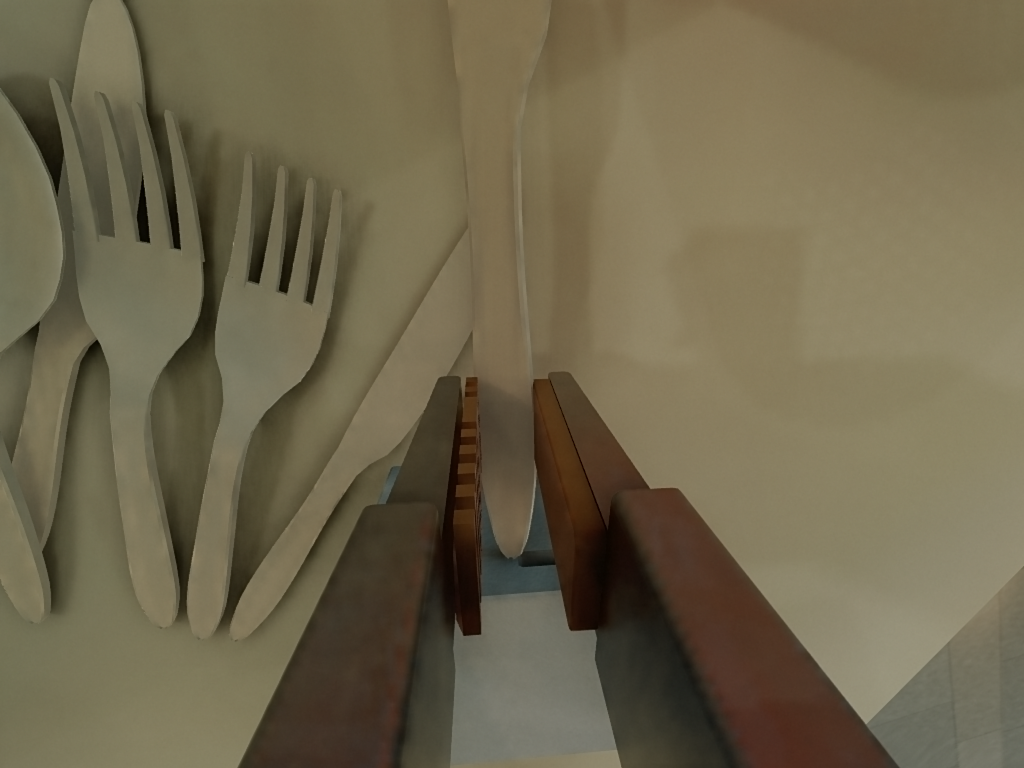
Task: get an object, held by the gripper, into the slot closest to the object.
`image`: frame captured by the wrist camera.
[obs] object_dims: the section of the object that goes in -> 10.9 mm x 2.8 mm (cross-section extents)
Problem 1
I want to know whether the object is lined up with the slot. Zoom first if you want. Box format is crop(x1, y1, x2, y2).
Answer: crop(440, 380, 680, 620)
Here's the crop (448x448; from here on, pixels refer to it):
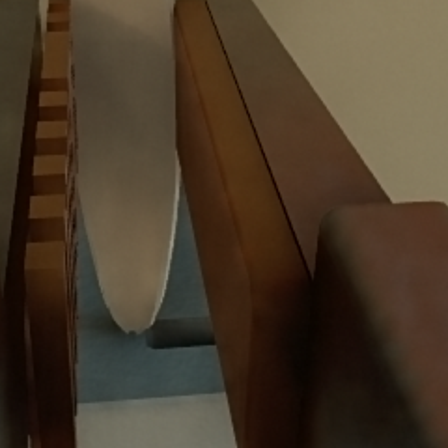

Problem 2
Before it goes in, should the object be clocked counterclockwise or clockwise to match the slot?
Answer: counterclockwise

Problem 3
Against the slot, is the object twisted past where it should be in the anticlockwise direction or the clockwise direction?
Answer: clockwise

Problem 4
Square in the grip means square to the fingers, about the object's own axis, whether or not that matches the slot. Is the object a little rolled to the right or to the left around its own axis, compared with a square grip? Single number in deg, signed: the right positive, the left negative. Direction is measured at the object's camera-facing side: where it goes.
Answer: -19

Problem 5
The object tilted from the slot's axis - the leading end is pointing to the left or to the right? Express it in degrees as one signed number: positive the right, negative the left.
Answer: 1

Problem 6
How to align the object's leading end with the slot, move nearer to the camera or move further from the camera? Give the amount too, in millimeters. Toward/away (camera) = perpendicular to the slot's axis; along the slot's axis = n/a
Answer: 0.3 mm nearer
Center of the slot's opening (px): [201, 330]
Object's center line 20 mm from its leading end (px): [127, 168]
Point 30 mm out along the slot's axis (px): [200, 85]
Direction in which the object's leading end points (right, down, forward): [0.04, 0.94, 0.34]
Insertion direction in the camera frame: [0.03, 0.94, 0.34]
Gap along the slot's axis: 0.6 mm
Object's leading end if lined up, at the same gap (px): [201, 326]
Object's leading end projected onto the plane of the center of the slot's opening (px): [135, 329]
